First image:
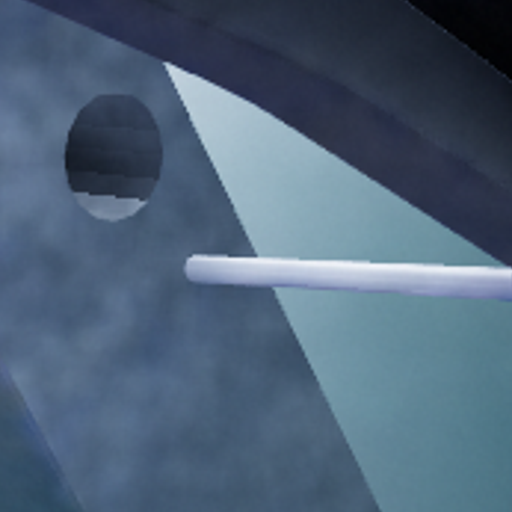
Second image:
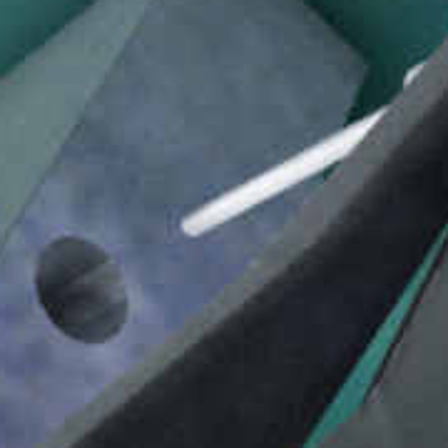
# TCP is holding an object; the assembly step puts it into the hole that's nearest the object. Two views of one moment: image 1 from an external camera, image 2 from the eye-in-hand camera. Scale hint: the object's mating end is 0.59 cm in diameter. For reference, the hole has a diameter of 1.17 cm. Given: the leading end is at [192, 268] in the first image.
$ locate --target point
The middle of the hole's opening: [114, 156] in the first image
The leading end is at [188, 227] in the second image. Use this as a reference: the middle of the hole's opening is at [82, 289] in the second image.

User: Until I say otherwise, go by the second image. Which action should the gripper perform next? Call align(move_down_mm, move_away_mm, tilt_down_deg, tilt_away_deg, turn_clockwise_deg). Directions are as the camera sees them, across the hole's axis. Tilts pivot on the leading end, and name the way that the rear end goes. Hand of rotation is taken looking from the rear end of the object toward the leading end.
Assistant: align(-0.5, -9.5, -2, 5, 0)
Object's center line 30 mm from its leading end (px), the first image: [467, 284]
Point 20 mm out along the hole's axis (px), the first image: [282, 171]
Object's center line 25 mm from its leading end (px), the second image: [343, 142]
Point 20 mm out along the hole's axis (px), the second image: [202, 213]
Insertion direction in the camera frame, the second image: [-0.62, 0.49, 0.62]
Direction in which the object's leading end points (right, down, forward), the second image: [-0.59, 0.43, 0.69]
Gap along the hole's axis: 8.5 mm
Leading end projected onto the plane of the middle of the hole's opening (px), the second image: [139, 258]
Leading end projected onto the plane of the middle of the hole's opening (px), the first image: [124, 258]
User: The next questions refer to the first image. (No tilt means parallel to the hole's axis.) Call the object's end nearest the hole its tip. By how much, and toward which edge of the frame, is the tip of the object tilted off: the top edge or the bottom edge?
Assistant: 4° toward the bottom edge
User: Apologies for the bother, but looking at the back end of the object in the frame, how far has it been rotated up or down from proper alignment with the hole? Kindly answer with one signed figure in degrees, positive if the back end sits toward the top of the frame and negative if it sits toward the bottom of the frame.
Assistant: +4°
